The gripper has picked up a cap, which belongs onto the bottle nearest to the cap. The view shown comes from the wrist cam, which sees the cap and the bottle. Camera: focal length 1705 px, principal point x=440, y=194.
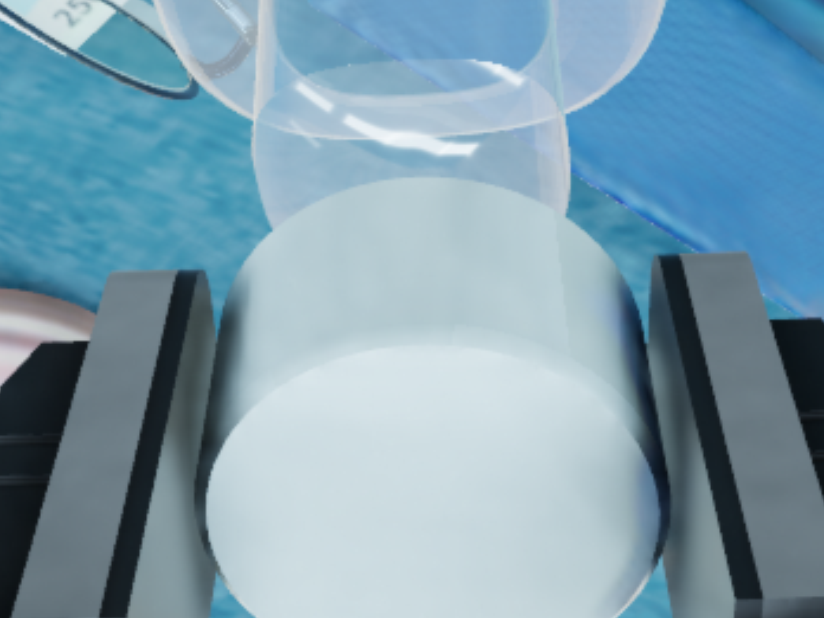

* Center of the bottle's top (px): x=413, y=178
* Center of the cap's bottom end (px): x=432, y=359
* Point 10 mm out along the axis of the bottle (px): x=416, y=274
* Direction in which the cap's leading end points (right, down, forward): [0.00, -0.56, 0.83]
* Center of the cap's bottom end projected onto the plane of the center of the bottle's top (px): x=428, y=238

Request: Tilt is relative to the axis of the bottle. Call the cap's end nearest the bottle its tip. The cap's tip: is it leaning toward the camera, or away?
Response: away

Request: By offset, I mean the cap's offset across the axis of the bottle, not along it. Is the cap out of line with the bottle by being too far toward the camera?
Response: No

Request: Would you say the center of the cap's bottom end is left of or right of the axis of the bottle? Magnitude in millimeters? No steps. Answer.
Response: 1 mm right
